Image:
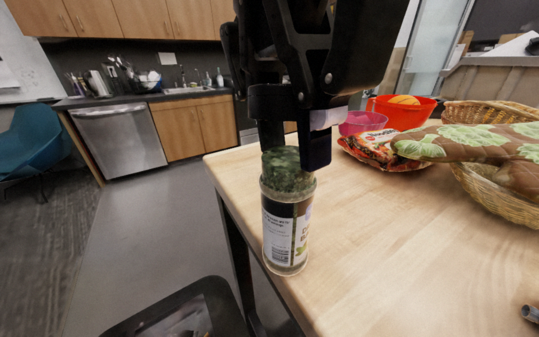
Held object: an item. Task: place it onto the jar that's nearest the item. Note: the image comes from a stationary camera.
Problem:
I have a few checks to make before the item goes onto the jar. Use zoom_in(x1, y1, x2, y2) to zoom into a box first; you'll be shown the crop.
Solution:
zoom_in(210, 60, 350, 200)
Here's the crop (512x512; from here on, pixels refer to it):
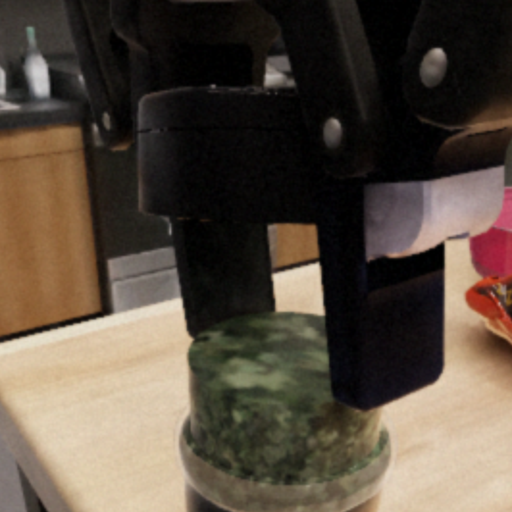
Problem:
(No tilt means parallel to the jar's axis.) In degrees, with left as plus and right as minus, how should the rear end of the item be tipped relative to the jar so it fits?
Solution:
+2°
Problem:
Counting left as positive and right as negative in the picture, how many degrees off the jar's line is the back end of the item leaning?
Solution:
-2°
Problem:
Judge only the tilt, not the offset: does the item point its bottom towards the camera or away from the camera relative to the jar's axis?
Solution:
Towards
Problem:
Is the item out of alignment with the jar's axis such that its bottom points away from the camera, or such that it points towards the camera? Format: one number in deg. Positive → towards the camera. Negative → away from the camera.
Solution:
+13
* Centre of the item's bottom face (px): (270, 214)
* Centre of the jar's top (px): (286, 352)
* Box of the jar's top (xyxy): [187, 311, 388, 405]
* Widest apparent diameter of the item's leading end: 267 px
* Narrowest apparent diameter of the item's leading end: 16 px
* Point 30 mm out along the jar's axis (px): (291, 208)
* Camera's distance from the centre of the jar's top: 14.2 cm
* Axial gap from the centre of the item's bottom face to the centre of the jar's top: 28 mm
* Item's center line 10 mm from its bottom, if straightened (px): (271, 159)
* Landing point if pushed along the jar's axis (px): (268, 347)
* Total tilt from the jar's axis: 13°
